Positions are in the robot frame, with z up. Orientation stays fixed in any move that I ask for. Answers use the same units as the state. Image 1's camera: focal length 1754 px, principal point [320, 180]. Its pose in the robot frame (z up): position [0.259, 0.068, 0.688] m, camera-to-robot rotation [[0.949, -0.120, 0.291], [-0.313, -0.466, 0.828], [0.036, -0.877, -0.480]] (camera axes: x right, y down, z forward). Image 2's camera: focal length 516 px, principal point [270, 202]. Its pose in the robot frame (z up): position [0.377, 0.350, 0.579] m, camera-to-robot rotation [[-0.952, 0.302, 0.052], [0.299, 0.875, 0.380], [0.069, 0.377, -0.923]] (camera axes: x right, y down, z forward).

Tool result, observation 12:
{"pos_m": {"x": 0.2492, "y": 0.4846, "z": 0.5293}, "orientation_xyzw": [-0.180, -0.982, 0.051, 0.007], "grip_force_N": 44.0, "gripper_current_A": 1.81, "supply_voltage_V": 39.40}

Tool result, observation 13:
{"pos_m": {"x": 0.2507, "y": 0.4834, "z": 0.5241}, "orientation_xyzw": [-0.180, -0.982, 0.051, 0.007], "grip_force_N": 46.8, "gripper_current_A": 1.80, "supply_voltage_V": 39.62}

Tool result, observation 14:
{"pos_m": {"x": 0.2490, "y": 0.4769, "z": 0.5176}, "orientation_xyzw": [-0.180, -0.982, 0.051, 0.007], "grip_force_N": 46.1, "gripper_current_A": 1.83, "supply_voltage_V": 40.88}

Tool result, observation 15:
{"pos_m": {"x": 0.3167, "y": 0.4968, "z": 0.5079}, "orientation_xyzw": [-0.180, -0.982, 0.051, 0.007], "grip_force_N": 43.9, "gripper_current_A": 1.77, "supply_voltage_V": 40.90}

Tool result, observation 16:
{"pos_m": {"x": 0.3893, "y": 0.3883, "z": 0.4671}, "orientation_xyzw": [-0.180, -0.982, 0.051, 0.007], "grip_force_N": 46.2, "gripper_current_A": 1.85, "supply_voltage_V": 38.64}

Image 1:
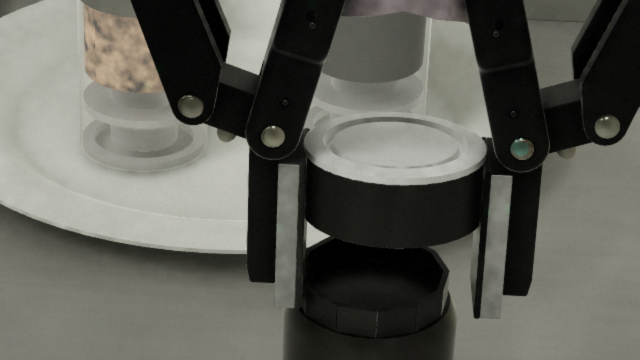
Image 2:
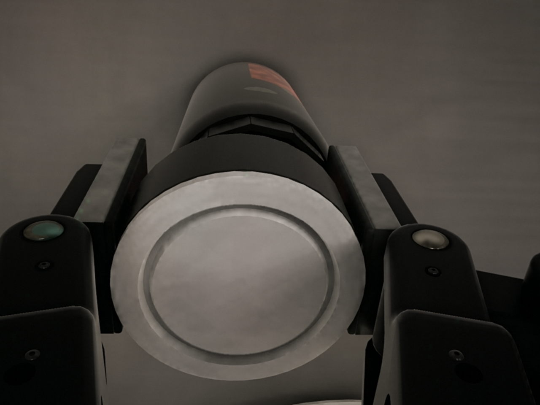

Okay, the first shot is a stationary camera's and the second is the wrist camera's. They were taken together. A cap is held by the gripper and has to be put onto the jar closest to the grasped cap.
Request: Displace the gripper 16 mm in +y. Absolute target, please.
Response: {"x": 0.3893, "y": 0.4043, "z": 0.4671}

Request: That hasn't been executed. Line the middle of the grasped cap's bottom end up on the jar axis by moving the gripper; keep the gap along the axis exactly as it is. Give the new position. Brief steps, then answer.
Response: Now at {"x": 0.3893, "y": 0.3883, "z": 0.4671}
Move by {"x": -0.0033, "y": 0.0013, "z": 0.0000}
x: 0.3893 - 0.0033 = 0.3860
y: 0.3883 + 0.0013 = 0.3896
z: 0.4671 + 0.0000 = 0.4671
Answer: {"x": 0.3860, "y": 0.3896, "z": 0.4671}
